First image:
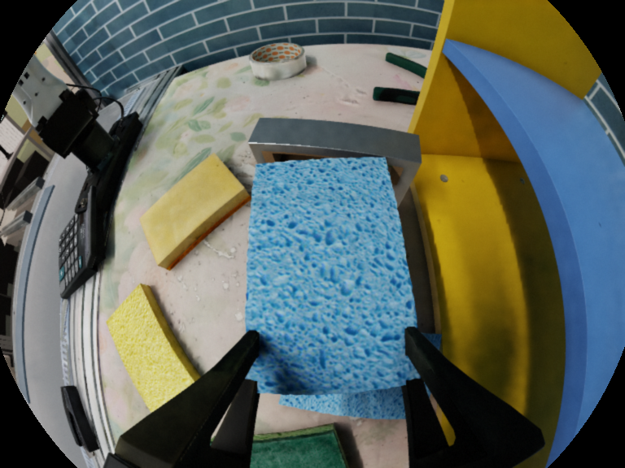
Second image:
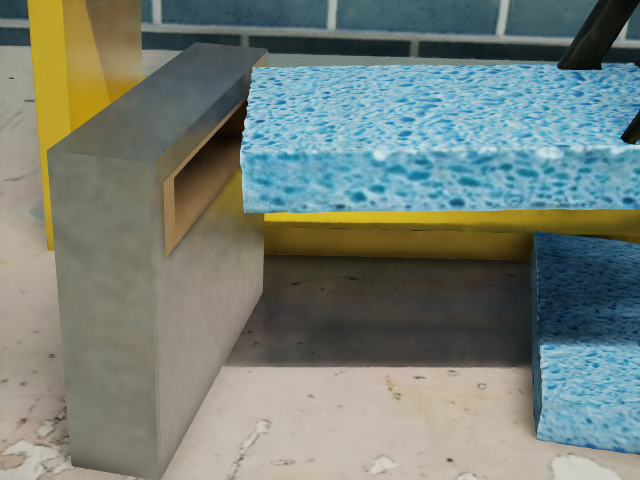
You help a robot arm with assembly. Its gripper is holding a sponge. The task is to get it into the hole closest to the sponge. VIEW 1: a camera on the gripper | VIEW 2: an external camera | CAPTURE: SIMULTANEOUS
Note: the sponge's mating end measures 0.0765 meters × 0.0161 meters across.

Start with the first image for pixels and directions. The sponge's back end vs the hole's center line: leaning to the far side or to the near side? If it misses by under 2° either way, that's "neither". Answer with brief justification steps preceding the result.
If it were straight, the sponge would be seen about 54° from end-on
It's seen about 50° from end-on
Its back end leans 54 - 50 = 4° to the near side, so its leading end points to the far side
Final answer: near side

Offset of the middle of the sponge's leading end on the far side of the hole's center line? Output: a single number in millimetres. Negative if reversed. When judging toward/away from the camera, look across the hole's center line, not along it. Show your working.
The first image: leading end at (320, 166), hole at (330, 166)
The second image: leading end at (245, 131), hole at (220, 156)
Let g be the gap along the axis, d the offset away from the first image's camera, and s the offset to the right in the first image
s ≈ -6.2 mm
In the first image it looks 1.3 mm out along the axis: 0.8 g + 0.6 d + 0.02 s = 1.3
In the second image it looks -7.6 mm across the axis (down is positive): 0.98 d - 0.22 s = -7.6
Solving: g = 8.6 mm, d = -9.1 mm
Final answer: -9.1

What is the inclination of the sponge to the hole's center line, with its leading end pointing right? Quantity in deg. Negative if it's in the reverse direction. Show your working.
Leading end at (320, 166)
50 mm back along its center line: (326, 245)
If it were straight, that would be at (303, 245)
The difference has a component of 22.5 px right
At about 2.0 px/mm, that's 22.5 / 2.0 = 11.2 mm
Its back end leans asin(11.2 / 50) = 13° that way, so its leading end points left
Final answer: -13
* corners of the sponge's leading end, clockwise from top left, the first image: (255, 163), (385, 155), (380, 172), (261, 179)
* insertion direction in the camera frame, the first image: [0.19, -0.92, 0.33]
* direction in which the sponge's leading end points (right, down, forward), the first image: [-0.04, -0.92, 0.39]
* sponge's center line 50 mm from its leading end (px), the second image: (430, 129)
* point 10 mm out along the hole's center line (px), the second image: (254, 160)
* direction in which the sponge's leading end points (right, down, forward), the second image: [-1.00, 0.01, -0.04]
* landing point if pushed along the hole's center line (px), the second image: (215, 127)
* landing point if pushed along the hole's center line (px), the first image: (323, 155)

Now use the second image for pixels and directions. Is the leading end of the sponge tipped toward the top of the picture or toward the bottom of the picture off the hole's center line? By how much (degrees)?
down, 7°

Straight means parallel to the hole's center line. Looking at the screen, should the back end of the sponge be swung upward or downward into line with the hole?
downward

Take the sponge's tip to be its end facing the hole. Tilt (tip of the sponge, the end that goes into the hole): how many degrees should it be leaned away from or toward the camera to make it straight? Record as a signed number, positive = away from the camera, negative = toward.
12°

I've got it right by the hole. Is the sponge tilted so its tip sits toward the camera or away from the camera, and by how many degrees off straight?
Tip toward the camera, 12°
